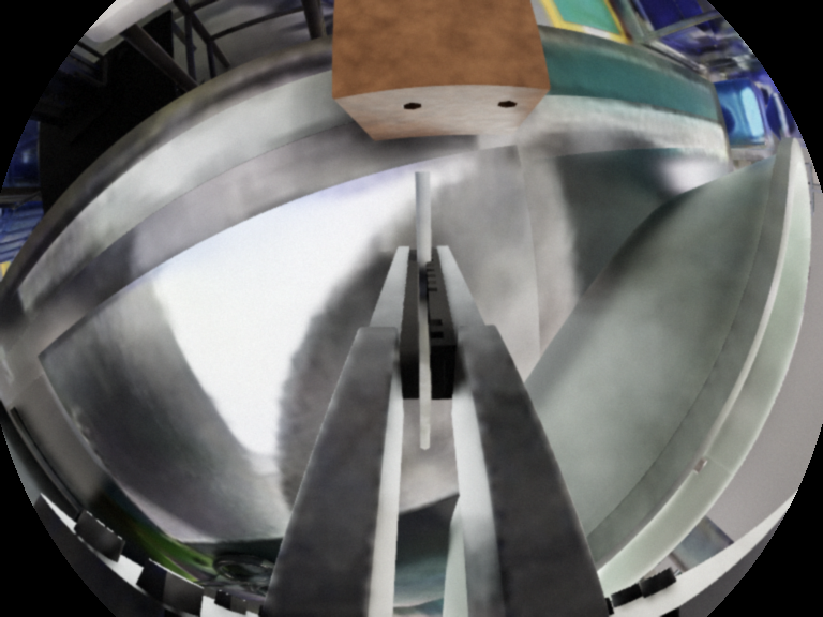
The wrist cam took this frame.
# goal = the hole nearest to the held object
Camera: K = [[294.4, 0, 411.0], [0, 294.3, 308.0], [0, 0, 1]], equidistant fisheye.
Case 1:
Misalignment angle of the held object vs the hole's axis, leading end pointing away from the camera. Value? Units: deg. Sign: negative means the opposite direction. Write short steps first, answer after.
Leading end at (422, 171)
50 mm back along its center line: (425, 337)
If it were straight, that would be at (431, 351)
The difference has a component of 11.7 px further from the camera
At about 1.32 px/mm, that's 11.7 / 1.32 = 8.9 mm
Its back end leans asin(8.9 / 50) = 10° that way, so its leading end points nearer to the camera
Final answer: -10
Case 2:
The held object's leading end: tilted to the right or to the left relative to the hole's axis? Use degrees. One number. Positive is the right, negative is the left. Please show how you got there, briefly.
Leading end at (422, 171)
50 mm back along its center line: (425, 337)
If it were straight, that would be at (431, 351)
The difference has a component of 5.6 px to the left
At about 3.28 px/mm, that's 5.6 / 3.28 = 1.7 mm
Its back end leans asin(1.7 / 50) = 2° that way, so its leading end points to the right
Final answer: 2
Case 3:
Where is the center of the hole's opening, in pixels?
(412, 106)
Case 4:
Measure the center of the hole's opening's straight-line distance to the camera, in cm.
8.2 cm
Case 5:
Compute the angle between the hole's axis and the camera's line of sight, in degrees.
67°
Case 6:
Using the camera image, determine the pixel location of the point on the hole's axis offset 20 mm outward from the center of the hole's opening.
(416, 177)
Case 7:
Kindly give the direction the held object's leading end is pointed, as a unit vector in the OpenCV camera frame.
[-0.03, -0.89, -0.45]
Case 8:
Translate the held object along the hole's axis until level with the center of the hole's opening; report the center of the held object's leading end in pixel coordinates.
(418, 108)
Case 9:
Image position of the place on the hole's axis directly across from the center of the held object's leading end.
(416, 170)
